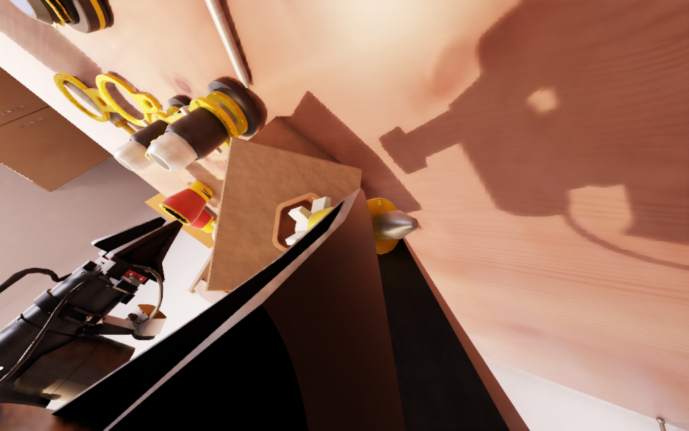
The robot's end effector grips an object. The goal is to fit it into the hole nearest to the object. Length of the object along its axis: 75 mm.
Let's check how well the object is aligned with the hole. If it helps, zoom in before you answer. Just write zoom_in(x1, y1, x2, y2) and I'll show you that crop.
zoom_in(210, 90, 430, 310)
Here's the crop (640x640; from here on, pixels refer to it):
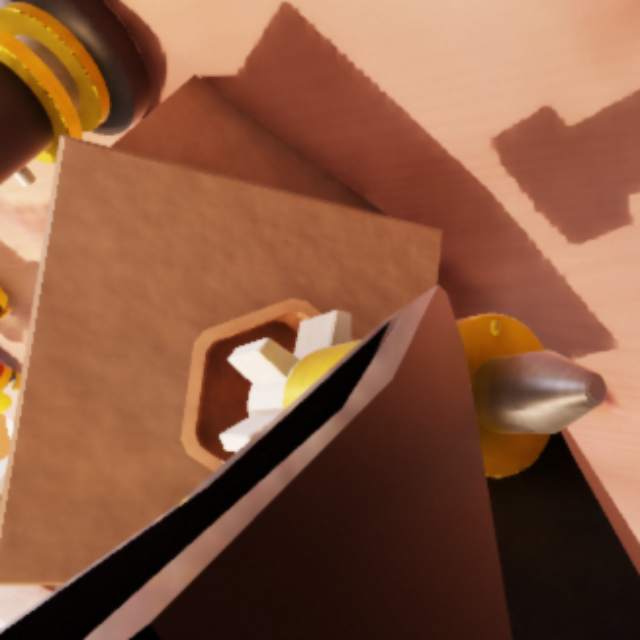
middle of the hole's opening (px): (286, 401)
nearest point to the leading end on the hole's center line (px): (298, 402)

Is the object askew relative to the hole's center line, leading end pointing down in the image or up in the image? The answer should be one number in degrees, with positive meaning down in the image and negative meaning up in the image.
2

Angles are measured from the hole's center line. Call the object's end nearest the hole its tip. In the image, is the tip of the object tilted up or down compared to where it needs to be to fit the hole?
down
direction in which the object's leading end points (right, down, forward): [-0.52, 0.08, 0.85]
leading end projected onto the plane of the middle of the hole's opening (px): (284, 404)
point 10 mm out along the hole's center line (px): (298, 402)
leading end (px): (297, 406)

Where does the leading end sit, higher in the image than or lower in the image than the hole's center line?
lower

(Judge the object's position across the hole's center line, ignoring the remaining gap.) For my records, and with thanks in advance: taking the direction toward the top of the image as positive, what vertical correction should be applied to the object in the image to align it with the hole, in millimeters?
+0.7 mm
